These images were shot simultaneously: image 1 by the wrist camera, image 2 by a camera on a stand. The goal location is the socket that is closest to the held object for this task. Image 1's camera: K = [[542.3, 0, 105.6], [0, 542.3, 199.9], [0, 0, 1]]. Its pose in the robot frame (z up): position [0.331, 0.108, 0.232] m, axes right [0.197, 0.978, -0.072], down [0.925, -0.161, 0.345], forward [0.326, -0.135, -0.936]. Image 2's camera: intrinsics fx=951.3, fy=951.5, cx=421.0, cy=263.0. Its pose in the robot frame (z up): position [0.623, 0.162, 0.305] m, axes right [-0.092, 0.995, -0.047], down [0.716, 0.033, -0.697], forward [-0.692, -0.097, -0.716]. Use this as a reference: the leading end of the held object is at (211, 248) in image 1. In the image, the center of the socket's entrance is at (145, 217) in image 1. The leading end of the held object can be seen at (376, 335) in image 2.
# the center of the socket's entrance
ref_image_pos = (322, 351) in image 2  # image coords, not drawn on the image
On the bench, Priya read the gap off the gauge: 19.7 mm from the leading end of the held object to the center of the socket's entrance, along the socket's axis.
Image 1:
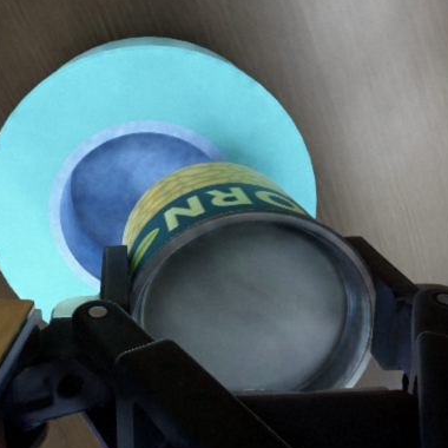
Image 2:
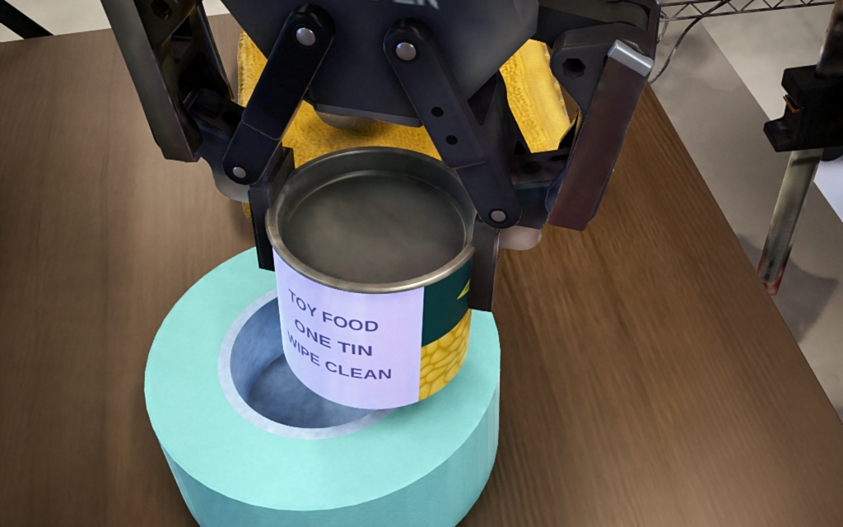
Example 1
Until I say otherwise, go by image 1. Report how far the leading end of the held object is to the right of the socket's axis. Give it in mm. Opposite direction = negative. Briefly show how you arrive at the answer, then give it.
Leading end at (211, 248), socket at (145, 217)
Gap along the axis ≈ 19.7 mm
Pushed straight in, it lands at (205, 227)
Its miss has a component of 58.6 px right
Scale that way ≈ 2.58 px/mm
Offset = 58.6 / 2.58 = 22.7 mm
So: 22.7

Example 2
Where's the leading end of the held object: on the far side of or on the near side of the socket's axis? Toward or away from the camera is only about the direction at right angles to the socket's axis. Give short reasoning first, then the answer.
Image 1: leading end at (211, 248), socket at (145, 217)
Image 2: leading end at (376, 335), socket at (322, 351)
Let g be the gap along the axis, d the offset away from image 1's camera, and s the offset to the right in image 1
s ≈ 22.7 mm
In image 1 it looks 10.8 mm out along the axis: 0.37 g + 0.92 d - 0.13 s = 10.8
In image 2 it looks 1.6 mm out along the axis: 0.64 g - 0.72 d - 0.26 s = 1.6
Solving: g = 19.6 mm, d = 7.0 mm
So: Far side

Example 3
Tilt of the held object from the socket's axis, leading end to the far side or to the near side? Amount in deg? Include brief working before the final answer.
If it were straight, the held object would be seen about 26° from end-on
It's seen about 25° from end-on
Its back end leans 26 - 25 = 1° to the near side, so its leading end points to the far side
So: 1° to the far side

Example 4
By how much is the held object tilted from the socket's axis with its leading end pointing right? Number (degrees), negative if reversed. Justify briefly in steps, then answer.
Leading end at (211, 248)
50 mm back along its center line: (245, 320)
If it were straight, that would be at (231, 328)
The difference has a component of 14.0 px right
At about 3.79 px/mm, that's 14.0 / 3.79 = 3.7 mm
Its back end leans asin(3.7 / 50) = 4° that way, so its leading end points left
So: -4
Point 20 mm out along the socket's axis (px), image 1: (145, 238)
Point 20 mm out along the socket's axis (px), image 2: (315, 315)
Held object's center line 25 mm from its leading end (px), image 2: (376, 284)
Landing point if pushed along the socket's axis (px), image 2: (380, 370)

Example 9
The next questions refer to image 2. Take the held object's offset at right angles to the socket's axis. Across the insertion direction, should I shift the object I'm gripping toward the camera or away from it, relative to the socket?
I should shift it away from the camera.

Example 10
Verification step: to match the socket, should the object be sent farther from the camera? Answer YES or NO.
YES
